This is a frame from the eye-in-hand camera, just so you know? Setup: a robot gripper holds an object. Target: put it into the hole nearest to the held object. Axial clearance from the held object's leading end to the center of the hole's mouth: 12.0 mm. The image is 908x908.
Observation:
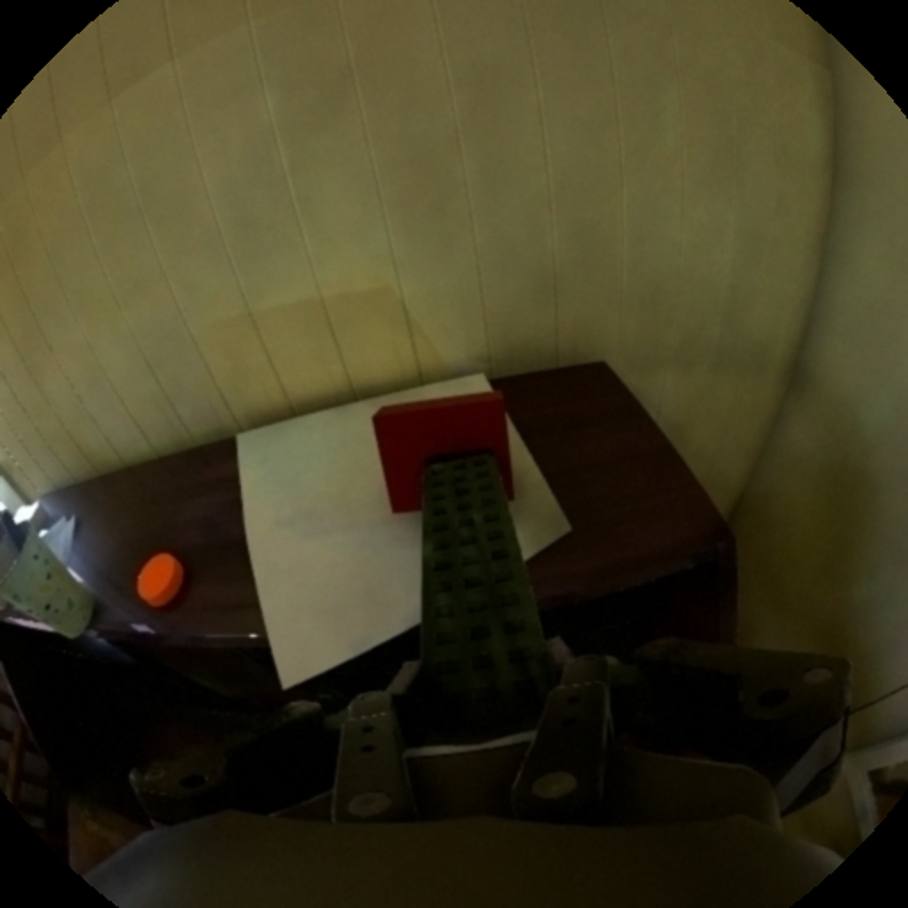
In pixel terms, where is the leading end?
(460, 470)

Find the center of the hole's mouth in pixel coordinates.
(461, 467)

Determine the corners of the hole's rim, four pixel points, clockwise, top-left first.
(422, 456), (495, 447), (498, 478), (428, 486)

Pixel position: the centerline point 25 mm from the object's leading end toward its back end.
(463, 493)

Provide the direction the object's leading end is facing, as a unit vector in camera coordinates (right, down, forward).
[-0.05, -0.50, 0.86]

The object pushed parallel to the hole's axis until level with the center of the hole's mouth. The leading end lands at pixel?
(461, 463)

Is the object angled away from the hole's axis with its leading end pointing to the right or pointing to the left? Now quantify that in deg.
6 deg left

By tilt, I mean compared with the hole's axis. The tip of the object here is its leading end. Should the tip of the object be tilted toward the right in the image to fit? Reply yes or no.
yes

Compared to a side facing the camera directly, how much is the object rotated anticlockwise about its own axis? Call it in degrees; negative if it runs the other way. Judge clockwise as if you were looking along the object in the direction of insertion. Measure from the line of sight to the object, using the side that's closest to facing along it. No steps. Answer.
5

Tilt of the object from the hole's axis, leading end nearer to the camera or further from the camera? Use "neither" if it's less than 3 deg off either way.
nearer

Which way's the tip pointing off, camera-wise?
Toward the camera.

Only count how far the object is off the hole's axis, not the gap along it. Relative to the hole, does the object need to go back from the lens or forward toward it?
Back from the lens, 2.8 mm.

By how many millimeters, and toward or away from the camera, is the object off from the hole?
2.8 mm toward the camera.

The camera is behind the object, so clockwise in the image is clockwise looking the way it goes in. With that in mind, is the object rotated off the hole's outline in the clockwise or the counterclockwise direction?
It's rotated off in the counterclockwise direction.

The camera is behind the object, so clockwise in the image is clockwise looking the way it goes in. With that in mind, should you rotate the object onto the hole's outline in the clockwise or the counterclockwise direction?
Rotate it in the clockwise direction.

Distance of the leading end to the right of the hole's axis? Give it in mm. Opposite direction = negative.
-0.2
